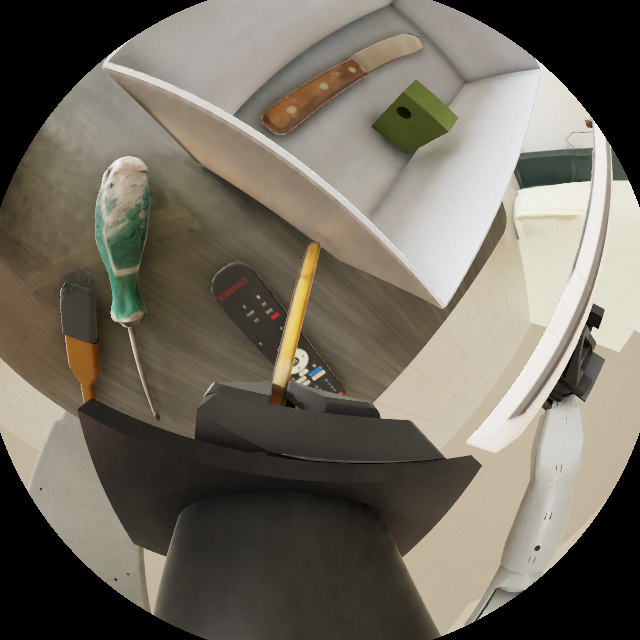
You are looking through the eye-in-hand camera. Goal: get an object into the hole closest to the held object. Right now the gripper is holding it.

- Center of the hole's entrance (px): [403, 112]
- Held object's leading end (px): [314, 241]
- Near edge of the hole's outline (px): [407, 108]
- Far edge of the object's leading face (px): [314, 243]
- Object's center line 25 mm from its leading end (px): [303, 284]
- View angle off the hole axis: 47°
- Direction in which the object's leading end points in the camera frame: [0.25, -0.96, -0.11]
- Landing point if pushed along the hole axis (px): [408, 116]
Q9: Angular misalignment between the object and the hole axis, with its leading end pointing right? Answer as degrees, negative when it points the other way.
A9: -18
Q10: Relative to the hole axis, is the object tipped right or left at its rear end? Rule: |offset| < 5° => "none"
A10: Right
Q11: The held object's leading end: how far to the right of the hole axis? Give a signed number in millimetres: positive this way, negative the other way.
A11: 3.7
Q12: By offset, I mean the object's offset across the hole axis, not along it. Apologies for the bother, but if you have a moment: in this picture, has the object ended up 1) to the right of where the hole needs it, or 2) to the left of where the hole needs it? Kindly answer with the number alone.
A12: 1
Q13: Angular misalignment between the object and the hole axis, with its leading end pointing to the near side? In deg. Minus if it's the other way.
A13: -8
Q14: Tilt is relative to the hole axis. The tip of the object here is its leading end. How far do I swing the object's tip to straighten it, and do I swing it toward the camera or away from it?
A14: 8°, toward the camera
